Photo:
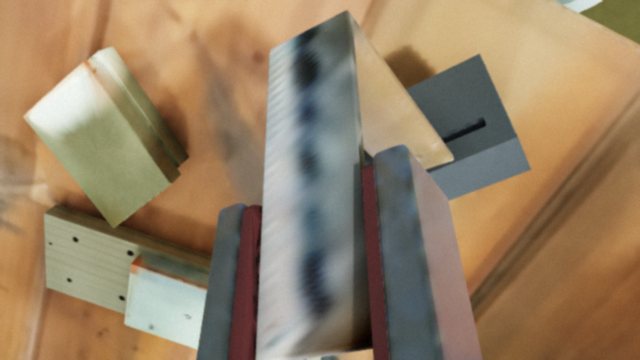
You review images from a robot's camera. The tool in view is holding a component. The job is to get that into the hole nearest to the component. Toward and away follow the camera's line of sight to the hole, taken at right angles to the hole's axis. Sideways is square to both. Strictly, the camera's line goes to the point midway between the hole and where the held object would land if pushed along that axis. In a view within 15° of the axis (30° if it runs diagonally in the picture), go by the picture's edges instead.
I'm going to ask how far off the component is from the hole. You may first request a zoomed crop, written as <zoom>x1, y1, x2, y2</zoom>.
<zoom>190, 0, 500, 310</zoom>
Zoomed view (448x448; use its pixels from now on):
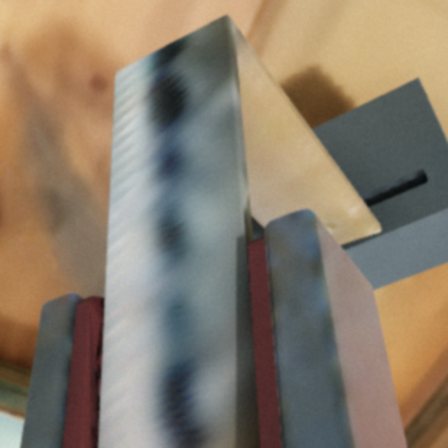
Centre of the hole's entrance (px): x=380, y=194
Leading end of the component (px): x=336, y=242
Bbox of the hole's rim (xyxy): [334, 168, 428, 219]
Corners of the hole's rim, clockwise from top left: x=334, y=206, x=423, y=168, x=428, y=181, x=339, y=219
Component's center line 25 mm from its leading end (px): x=285, y=179
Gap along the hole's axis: 5.9 mm
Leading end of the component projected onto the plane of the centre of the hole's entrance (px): x=346, y=255
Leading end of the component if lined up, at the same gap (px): x=371, y=180

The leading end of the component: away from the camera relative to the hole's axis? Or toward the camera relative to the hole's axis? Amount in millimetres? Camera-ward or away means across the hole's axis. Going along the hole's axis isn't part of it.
8.7 mm toward

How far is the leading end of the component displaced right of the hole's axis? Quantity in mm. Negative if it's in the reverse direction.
-13.0

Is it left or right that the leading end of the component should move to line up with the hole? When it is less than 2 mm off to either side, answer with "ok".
Right

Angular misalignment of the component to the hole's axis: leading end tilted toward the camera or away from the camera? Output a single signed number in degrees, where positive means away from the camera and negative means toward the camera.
-0.5

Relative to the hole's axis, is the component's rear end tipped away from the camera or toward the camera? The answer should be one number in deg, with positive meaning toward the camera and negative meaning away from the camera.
-0.5

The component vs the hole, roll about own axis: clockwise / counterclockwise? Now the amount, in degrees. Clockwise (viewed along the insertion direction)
6.0 degrees clockwise

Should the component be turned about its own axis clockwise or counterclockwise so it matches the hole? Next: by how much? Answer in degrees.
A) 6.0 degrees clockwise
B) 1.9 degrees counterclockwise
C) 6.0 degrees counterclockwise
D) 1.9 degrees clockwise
C

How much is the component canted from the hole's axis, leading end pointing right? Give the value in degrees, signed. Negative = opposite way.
1.0

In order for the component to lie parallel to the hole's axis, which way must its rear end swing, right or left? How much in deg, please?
1.0 degrees right
